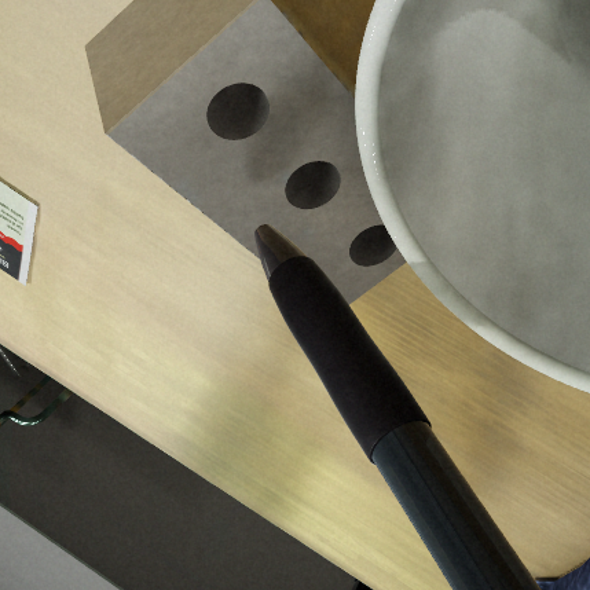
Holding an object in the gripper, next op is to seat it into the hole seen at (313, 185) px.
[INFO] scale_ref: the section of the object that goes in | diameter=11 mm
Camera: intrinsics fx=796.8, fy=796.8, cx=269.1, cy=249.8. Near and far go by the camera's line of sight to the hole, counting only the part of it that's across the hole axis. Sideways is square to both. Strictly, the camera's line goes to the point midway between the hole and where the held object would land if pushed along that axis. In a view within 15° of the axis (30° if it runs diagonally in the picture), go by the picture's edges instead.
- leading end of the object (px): (263, 231)
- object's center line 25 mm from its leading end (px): (318, 317)
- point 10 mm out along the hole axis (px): (328, 214)
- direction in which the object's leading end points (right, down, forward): [-0.39, -0.62, 0.68]
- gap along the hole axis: 1.01 cm
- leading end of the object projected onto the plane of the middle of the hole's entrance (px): (250, 201)
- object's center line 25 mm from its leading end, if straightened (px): (301, 320)
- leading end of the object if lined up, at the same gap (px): (329, 214)
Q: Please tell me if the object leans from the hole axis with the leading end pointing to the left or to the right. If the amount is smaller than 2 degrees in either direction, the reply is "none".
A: left
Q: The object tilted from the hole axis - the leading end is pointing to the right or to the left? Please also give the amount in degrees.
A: 6 degrees left
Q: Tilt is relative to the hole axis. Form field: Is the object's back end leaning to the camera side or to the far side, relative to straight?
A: The back end leans 4° to the far side.
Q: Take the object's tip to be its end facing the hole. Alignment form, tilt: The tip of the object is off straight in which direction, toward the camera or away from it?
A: The tip is off straight by 4° toward the camera.
